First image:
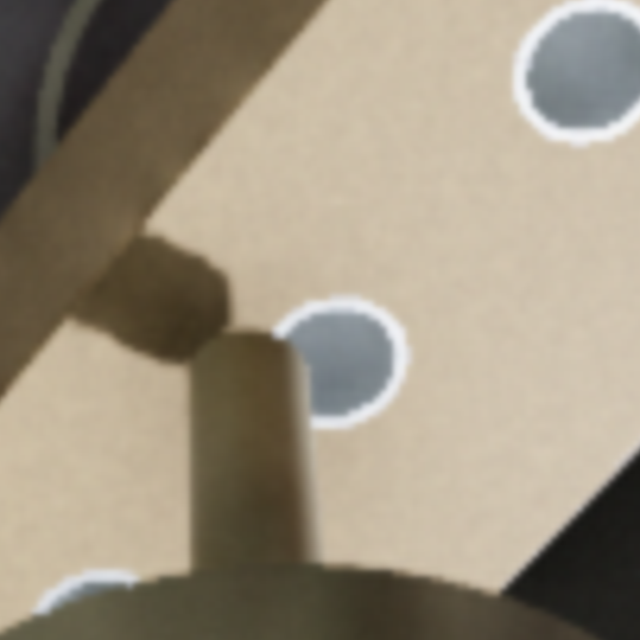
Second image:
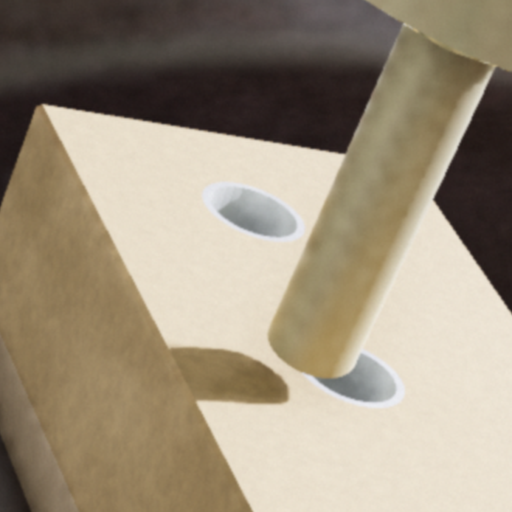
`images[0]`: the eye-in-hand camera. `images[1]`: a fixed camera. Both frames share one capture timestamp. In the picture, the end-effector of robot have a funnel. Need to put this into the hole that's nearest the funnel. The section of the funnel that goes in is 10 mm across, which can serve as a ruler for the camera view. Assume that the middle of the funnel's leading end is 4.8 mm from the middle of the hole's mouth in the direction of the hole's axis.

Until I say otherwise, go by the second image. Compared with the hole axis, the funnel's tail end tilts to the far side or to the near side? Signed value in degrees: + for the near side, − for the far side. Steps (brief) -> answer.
Leading end at (311,346)
30 mm back along its center line: (411,127)
If it were straight, that would be at (414,107)
The difference has a component of 16.1 px to the near side
At about 3.76 px/mm, that's 16.1 / 3.76 = 4.3 mm
Its tail end leans asin(4.3 / 30) = 8° that way, so its leading end points to the far side
=> 8
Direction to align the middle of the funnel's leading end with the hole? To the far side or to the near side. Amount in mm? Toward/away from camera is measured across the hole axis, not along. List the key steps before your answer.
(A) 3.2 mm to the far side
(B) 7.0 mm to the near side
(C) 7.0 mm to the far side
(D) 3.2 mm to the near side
The second image: leading end at (311,346), hole at (350,373)
The first image: leading end at (247,379), hole at (333,364)
Let g be the gap along the axis, d the offset away from the second image's camera, and s the offset to the right in the second image
s ≈ -4.9 mm
In the second image it looks 1.0 mm out along the axis: 0.88 g + 0.47 d = 1.0
In the first image it looks -7.0 mm across the axis (right is positive): 1.0 d + 0.01 s = -7.0
Solving: g = 4.8 mm, d = -7.0 mm
=> C
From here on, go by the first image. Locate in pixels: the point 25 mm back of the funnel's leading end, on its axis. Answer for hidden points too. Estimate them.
(258,583)
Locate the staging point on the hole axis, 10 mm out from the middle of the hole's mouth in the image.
(356,430)
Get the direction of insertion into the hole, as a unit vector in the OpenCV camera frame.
[-0.13, -0.57, 0.81]
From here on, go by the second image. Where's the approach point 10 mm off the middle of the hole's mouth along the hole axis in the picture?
(382,298)
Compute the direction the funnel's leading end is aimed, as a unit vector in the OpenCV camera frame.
[-0.39, 0.74, 0.55]
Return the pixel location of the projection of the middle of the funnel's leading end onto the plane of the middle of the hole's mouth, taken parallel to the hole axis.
(296,382)
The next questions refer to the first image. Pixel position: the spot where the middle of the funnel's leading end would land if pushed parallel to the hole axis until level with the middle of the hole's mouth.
(238,348)
